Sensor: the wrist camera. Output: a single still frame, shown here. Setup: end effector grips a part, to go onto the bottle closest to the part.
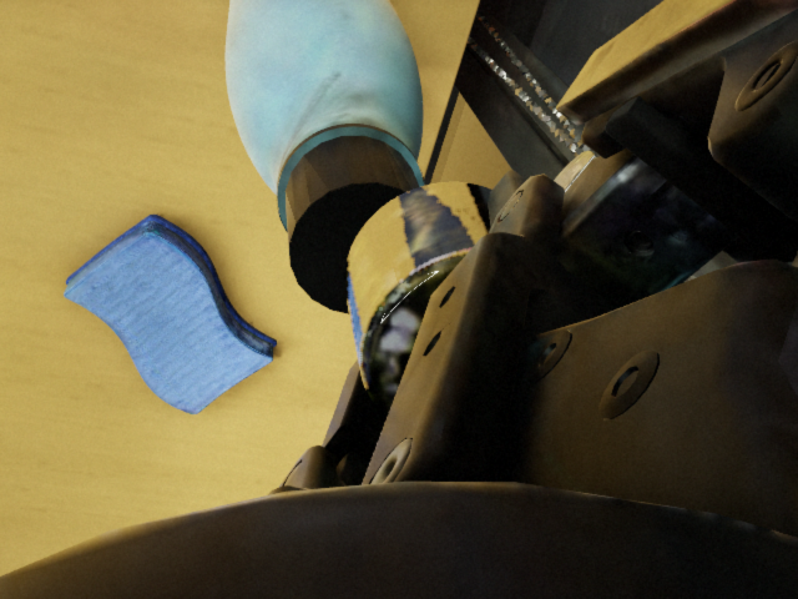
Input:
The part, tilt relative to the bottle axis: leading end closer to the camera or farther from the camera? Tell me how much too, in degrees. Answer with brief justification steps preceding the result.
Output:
Leading end at [443, 274]
10 mm back along its center line: [453, 300]
If it were straight, that would be at [454, 300]
The difference has a component of 0.6 px closer to the camera
At about 4.52 px/mm, that's 0.6 / 4.52 = 0.1 mm
Its tail end leans asin(0.1 / 10) = 1° that way, so its leading end points farther from the camera
Answer: Farther, 1°
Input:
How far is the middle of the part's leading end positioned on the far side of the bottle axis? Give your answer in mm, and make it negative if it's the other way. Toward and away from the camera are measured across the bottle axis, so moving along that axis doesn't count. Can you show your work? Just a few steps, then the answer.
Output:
Leading end at [443, 274], bottle at [364, 252]
Gap along the axis ≈ 25.8 mm
Pushed straight on, it lands at [420, 217]
Its miss has a component of 16.1 px closer to the camera
Scale that way ≈ 3.98 px/mm
Offset = 16.1 / 3.98 = 4.0 mm
Answer: -4.0
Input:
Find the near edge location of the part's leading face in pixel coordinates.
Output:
[418, 186]
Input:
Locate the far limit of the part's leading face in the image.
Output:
[465, 351]
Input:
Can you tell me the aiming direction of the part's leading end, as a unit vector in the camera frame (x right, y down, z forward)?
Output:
[-0.15, -0.50, 0.85]
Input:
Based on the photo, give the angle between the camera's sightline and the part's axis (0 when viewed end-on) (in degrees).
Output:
31°
